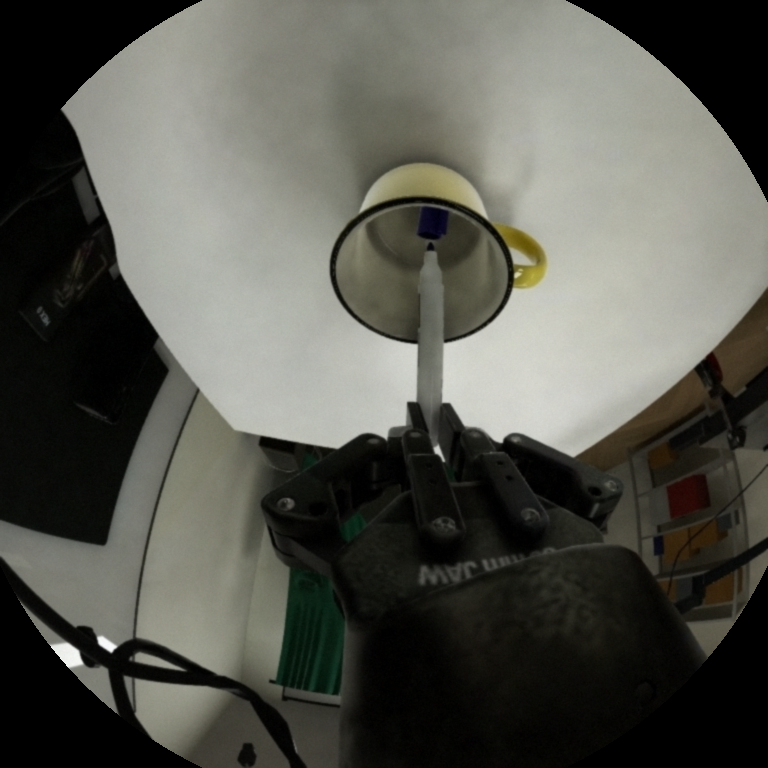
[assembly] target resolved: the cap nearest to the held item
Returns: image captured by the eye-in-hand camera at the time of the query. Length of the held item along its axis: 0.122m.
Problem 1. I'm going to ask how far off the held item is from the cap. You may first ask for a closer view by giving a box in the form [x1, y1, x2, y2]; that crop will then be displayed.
[370, 190, 470, 290]
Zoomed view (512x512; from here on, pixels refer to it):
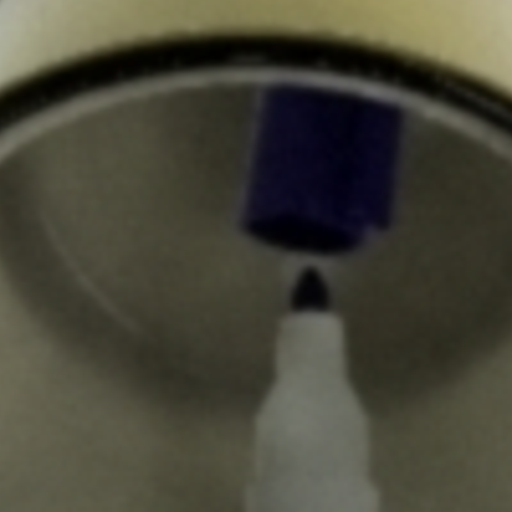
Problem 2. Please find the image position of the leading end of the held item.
x=310, y=266
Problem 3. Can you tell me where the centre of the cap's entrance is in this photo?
x=302, y=234
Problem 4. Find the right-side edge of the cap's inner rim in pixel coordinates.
x=356, y=243
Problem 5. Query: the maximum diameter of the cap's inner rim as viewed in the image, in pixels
110 px
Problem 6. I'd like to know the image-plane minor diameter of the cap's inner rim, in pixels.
35 px
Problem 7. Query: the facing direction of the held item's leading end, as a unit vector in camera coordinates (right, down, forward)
[0.02, -1.00, -0.06]
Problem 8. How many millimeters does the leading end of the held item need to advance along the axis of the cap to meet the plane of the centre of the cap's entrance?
5 mm
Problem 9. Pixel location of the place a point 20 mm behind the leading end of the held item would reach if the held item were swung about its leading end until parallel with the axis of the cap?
x=286, y=424
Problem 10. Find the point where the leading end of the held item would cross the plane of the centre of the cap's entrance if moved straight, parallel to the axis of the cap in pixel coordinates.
x=315, y=231
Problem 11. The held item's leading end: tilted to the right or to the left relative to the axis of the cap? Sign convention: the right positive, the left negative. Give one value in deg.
-8
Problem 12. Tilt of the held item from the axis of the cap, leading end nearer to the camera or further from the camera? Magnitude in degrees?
further, 7°
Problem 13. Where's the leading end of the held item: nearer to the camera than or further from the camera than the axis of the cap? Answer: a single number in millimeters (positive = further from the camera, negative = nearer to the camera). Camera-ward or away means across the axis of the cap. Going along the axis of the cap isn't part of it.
-2
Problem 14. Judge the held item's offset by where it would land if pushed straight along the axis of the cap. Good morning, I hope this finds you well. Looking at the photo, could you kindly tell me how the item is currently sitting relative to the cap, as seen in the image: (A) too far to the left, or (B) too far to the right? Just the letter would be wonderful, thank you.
B
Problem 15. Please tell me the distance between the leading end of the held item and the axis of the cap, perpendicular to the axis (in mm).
3 mm
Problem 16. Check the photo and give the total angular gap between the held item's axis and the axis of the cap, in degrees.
11°
